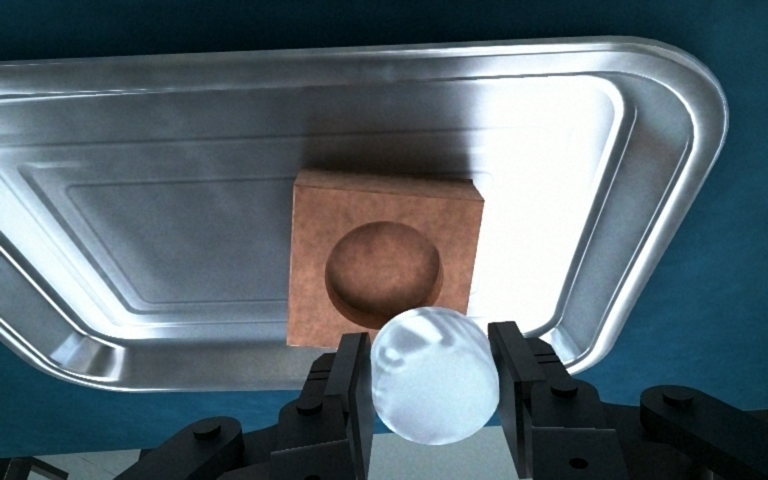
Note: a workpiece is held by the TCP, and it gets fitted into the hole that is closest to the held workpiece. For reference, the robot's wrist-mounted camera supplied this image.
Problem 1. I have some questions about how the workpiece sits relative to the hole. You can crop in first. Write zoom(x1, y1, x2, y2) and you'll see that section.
zoom(290, 190, 580, 480)
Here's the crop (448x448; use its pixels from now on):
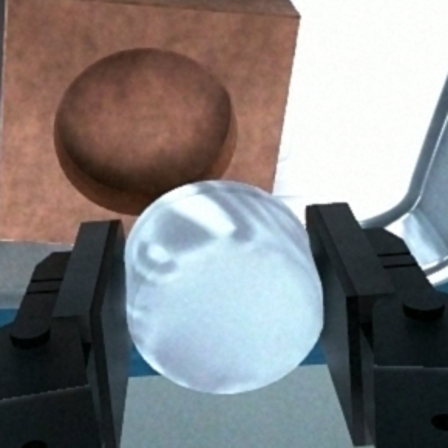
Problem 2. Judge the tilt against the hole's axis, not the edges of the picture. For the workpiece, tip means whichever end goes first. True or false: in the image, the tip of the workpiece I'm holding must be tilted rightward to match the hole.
False
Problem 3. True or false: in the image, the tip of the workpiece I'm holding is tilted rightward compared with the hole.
True
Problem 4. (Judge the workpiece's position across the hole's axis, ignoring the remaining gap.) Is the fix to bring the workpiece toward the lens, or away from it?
Toward the lens, 12.0 mm.
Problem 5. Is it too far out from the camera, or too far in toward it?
Too far out from the camera, 12.0 mm.
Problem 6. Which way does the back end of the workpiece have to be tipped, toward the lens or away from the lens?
Toward the lens
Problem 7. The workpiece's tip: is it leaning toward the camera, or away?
toward
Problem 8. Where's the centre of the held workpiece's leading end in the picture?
(217, 259)
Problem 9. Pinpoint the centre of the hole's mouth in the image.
(145, 135)
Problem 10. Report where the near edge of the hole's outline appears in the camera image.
(131, 48)
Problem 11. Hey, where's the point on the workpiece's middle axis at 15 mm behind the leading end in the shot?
(222, 313)
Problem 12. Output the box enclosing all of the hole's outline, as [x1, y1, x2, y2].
[54, 48, 237, 215]
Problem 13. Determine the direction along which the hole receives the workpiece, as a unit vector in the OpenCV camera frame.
[-0.04, -0.34, 0.94]
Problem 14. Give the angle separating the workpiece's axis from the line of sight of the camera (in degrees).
34.1°
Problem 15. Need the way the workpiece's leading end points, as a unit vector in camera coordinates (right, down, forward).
[0.02, -0.38, 0.92]
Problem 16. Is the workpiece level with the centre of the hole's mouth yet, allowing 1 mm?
No
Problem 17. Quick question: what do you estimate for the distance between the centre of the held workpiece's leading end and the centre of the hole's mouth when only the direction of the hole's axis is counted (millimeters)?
29.9 mm
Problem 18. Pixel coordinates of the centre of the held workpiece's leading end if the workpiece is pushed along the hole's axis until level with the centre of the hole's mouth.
(200, 181)
